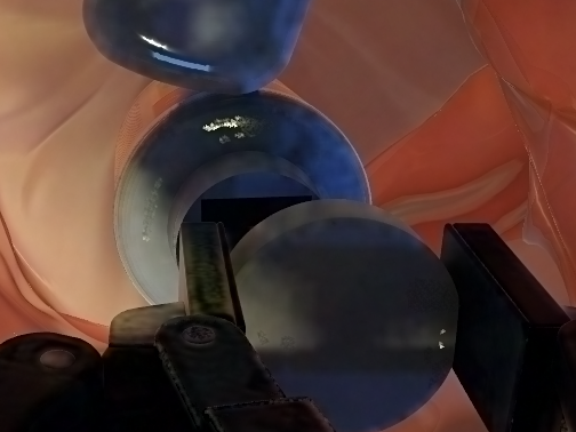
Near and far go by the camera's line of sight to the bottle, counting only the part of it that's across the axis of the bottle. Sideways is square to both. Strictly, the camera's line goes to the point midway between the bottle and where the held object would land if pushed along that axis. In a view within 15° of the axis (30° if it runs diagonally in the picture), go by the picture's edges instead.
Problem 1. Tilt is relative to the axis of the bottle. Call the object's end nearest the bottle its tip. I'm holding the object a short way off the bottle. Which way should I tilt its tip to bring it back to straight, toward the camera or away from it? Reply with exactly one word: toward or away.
away
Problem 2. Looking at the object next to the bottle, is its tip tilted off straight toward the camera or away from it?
Its tip is tilted off toward the camera.
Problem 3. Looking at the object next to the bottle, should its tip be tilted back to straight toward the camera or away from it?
Its tip should be tilted back away from the camera.
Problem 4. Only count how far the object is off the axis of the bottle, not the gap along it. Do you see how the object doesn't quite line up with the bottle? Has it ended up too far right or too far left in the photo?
It's ended up too far right.
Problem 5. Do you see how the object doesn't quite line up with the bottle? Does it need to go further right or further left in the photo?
It needs to go further left.
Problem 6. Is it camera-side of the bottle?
No.
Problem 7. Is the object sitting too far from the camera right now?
Yes
